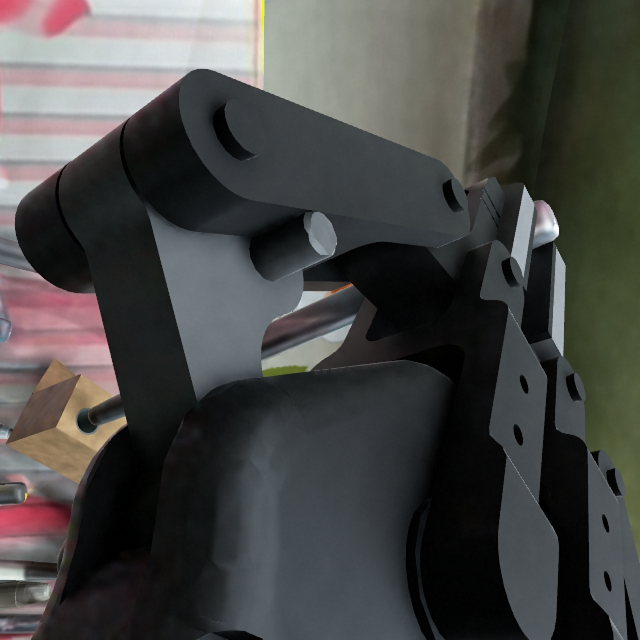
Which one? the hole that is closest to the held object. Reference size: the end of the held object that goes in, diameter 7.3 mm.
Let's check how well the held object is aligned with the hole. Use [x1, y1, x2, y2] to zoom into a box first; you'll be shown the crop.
[30, 370, 130, 470]
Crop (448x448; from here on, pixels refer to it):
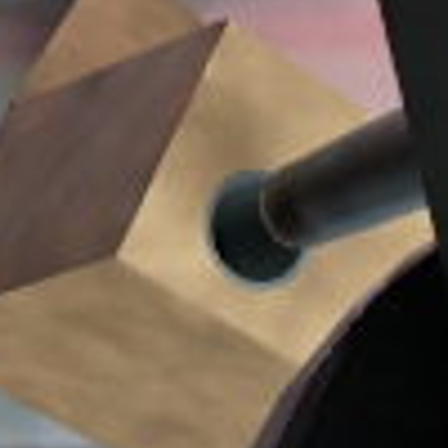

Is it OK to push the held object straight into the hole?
Not yet. Tilt the held object's back end 3.5° toward the bottom of the picture and 5.8° toward the viewer, pivoting on its leading end. Move the held object 1 mm toward the bottom of the picture and 1 mm away from the viewer. Then push it straight in.

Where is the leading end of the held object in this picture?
(289, 211)

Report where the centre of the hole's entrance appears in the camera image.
(258, 229)

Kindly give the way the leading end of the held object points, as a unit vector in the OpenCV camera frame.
[-0.81, 0.35, 0.47]

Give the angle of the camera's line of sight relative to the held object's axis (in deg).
41.2

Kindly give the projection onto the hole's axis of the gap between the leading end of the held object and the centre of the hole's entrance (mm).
6

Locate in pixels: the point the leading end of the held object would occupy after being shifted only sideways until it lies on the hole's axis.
(302, 214)

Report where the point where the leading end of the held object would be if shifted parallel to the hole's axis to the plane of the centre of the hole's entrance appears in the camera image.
(246, 226)
